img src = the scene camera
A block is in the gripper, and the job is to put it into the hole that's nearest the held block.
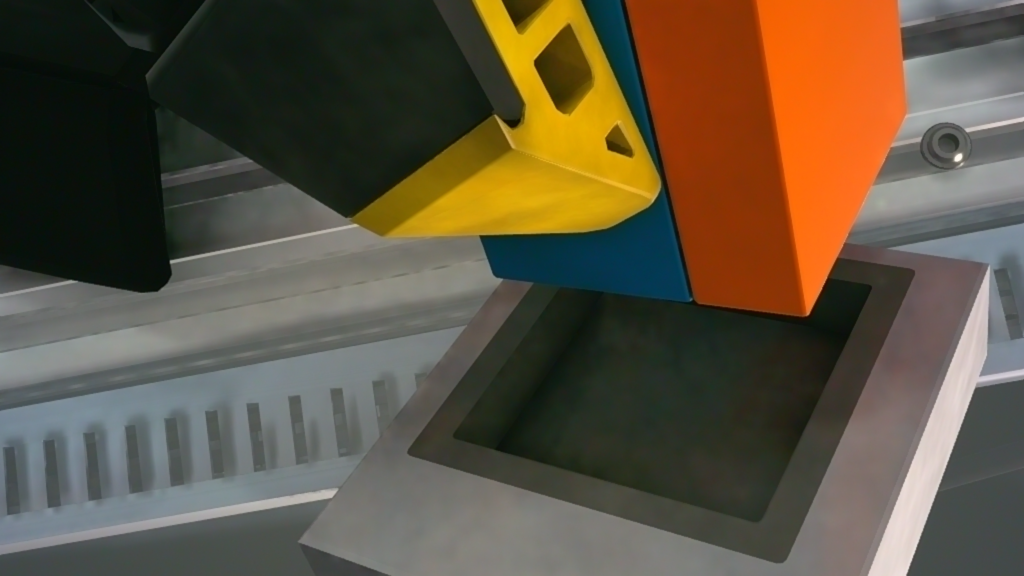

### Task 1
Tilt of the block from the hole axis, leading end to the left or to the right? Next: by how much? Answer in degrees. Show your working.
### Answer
Leading end at [703, 195]
30 mm back along its center line: [670, 41]
If it were straight, that would be at [679, 41]
The difference has a component of 8.8 px to the left
At about 6.42 px/mm, that's 8.8 / 6.42 = 1.4 mm
Its tail end leans asin(1.4 / 30) = 3° that way, so its leading end points to the right
=> Right, 3 degrees

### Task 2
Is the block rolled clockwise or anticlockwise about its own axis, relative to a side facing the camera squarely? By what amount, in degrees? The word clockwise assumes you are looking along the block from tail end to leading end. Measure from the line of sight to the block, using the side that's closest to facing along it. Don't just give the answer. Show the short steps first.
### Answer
Across its leading end, its midline runs from [564, 185] to [863, 207]
Square to the camera, that would run from [547, 229] to [866, 159]
So it's rolled about 28° clockwise
=> Clockwise, 28 degrees

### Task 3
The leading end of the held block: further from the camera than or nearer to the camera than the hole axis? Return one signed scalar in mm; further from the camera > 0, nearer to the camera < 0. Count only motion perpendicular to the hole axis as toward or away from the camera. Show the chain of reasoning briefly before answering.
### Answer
Leading end at [703, 195], hole at [664, 360]
Gap along the axis ≈ 23.2 mm
Pushed straight in, it lands at [718, 296]
Its miss has a component of 54.2 px further from the camera
Scale that way ≈ 3.67 px/mm
Offset = 54.2 / 3.67 = 14.8 mm
=> 14.8

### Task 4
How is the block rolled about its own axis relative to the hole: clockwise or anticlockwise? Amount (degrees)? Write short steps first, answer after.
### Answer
Across its leading end, its midline runs from [564, 185] to [863, 207]
Matched to the hole, that would run from [565, 183] to [862, 209]
So it's rolled about 1° anticlockwise
=> Anticlockwise, 1 degree

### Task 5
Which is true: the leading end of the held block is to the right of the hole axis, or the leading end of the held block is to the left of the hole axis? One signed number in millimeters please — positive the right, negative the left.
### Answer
11.4

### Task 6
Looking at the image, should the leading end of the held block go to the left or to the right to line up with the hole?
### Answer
Left

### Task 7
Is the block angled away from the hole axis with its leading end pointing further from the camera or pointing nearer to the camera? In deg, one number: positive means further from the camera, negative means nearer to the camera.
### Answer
-2

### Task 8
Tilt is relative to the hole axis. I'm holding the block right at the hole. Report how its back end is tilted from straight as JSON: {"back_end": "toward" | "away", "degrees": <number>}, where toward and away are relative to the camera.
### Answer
{"back_end": "away", "degrees": 2}

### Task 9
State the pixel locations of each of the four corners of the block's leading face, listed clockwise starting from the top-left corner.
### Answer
[625, 104], [909, 113], [808, 319], [492, 279]

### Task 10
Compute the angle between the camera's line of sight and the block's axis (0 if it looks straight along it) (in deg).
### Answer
56 degrees

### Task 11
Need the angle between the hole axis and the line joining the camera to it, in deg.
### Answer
47 degrees

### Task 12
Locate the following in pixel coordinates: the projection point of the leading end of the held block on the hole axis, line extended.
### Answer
[644, 258]

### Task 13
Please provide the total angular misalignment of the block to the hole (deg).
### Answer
3 degrees
